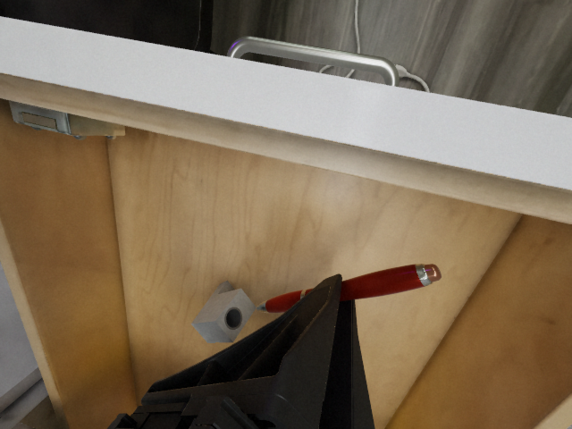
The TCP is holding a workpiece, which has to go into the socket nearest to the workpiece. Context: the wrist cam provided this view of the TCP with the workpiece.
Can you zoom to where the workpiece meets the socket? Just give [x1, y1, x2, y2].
[200, 260, 300, 360]
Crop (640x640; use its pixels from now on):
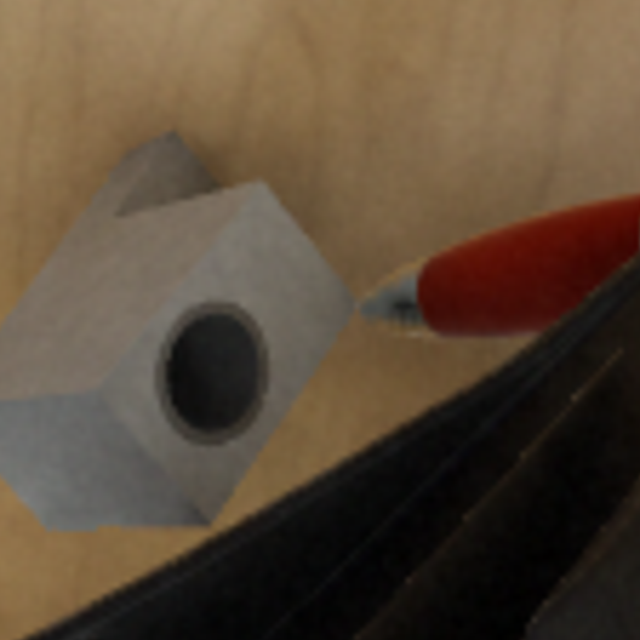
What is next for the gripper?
Move the workpiece 4.7 mm down in the image and 17.9 mm closer to the camera. Then push it straight in.
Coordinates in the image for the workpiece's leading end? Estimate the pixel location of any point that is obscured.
(370, 309)
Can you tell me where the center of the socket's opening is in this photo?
(214, 371)
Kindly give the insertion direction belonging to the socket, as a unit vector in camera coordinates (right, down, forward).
[-0.71, 0.36, 0.61]
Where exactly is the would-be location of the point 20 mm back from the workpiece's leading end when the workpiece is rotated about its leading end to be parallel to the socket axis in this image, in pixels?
(473, 294)
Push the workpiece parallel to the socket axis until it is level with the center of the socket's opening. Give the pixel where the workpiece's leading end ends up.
(327, 316)
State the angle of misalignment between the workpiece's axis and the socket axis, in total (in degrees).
2
